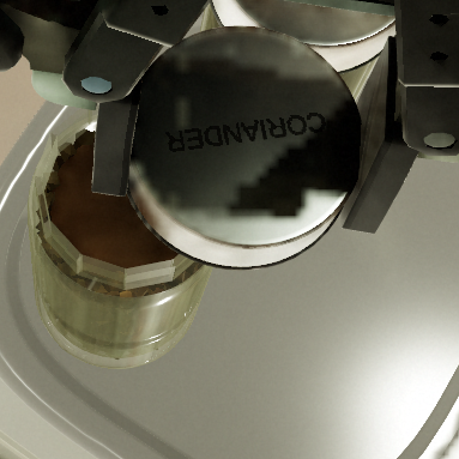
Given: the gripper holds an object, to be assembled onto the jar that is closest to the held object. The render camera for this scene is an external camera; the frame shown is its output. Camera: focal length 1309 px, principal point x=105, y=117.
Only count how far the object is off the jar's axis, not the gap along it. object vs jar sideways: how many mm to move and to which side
19 mm, left

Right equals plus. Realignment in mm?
-19 mm

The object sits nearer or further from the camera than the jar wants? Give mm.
Further, 7 mm.

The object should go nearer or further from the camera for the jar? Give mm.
Nearer, 7 mm.
